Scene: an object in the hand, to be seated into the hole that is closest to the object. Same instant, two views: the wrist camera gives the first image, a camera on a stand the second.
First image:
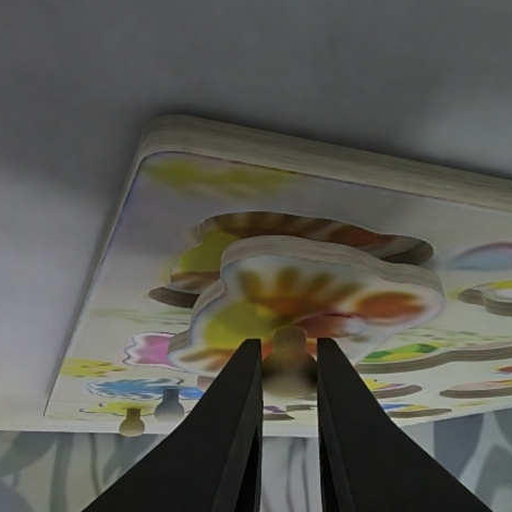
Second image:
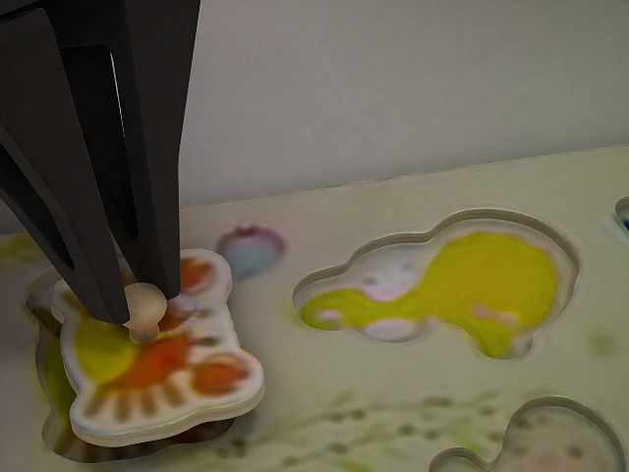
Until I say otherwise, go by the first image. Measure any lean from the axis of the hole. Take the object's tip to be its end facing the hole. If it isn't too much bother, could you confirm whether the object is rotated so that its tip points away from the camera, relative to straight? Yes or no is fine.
Yes

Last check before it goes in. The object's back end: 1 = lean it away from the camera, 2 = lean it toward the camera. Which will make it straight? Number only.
1

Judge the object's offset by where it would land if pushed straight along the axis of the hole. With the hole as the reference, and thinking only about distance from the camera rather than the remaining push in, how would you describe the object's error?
Further from the camera than the target

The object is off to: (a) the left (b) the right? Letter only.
b

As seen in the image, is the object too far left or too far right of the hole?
Too far right
